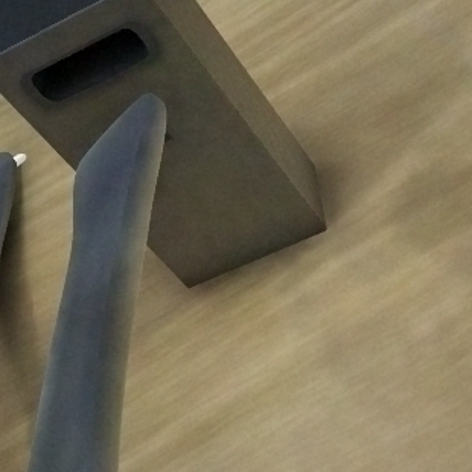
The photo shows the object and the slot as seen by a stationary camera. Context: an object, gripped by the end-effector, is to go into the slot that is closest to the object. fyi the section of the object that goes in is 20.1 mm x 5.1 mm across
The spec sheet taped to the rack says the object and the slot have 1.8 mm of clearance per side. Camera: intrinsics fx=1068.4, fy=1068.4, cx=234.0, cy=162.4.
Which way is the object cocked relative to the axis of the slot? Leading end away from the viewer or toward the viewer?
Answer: Away

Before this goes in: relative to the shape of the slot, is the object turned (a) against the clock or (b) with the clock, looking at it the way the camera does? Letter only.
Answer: a

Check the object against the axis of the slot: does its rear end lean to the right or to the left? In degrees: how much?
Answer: Left, 3.4°

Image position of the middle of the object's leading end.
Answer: [123, 123]

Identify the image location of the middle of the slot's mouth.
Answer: [90, 66]

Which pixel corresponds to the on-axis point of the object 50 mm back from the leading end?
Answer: [106, 241]

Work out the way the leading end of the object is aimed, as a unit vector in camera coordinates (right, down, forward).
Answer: [-0.05, -0.36, 0.93]

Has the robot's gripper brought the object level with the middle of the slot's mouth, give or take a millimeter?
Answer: No

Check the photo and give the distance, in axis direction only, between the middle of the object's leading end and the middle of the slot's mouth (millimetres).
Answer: 17 mm

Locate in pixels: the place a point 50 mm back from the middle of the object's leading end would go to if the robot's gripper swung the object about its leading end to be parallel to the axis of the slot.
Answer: [125, 347]

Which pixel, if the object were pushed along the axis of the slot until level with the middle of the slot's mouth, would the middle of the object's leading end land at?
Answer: [123, 65]
